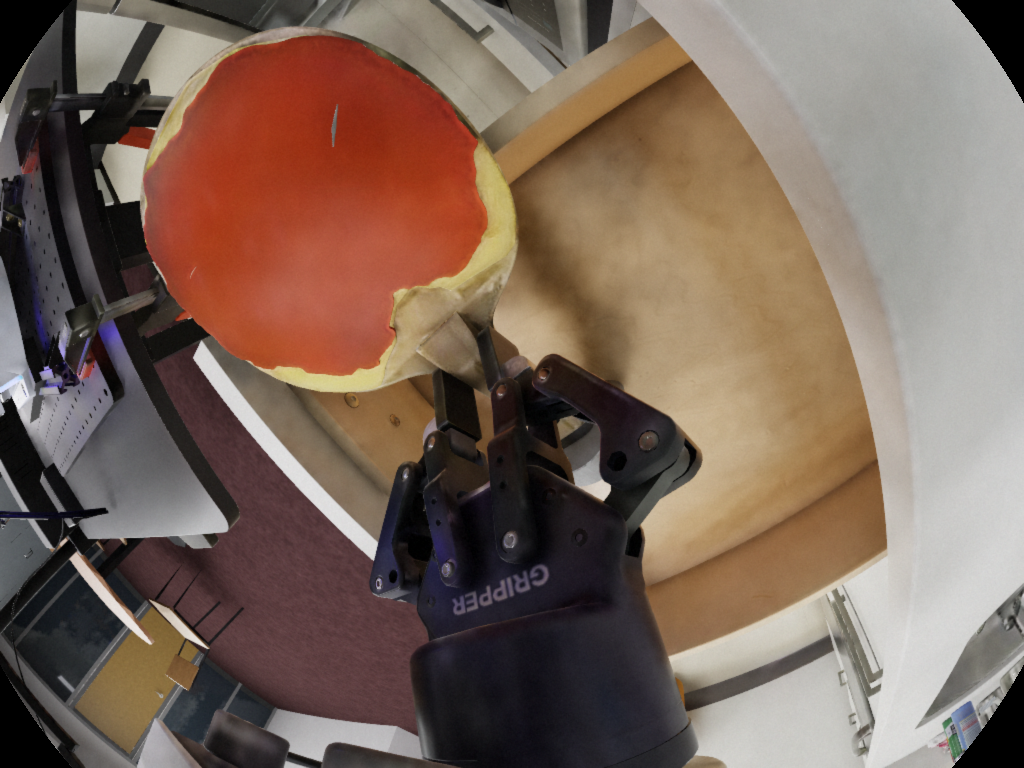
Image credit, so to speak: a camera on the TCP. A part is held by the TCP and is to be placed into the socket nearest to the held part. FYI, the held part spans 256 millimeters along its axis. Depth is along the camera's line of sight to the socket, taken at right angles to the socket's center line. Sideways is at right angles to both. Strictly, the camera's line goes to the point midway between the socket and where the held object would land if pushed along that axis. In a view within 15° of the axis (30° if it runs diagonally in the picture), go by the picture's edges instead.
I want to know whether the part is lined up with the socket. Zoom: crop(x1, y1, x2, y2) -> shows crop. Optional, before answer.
crop(430, 290, 650, 510)
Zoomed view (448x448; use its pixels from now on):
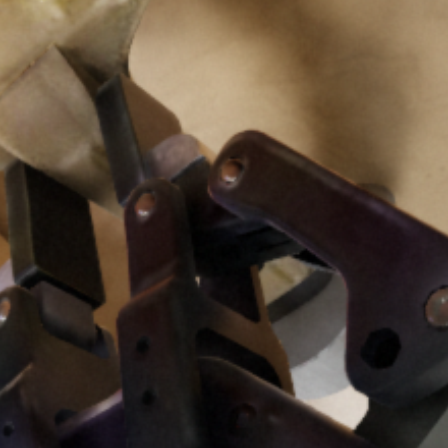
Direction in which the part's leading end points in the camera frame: [0.65, 0.48, 0.60]
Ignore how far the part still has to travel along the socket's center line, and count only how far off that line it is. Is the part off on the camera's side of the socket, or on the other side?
the other side
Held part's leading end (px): (276, 264)
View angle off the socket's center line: 43 degrees
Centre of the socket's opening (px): (279, 274)
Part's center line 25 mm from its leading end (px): (225, 226)
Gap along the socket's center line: 1.7 mm
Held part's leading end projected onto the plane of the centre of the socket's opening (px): (279, 266)
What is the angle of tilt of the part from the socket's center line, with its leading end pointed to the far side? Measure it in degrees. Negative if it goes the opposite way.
-1
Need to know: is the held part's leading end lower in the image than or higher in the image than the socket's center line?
Higher
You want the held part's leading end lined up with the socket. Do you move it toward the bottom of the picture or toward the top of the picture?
Down
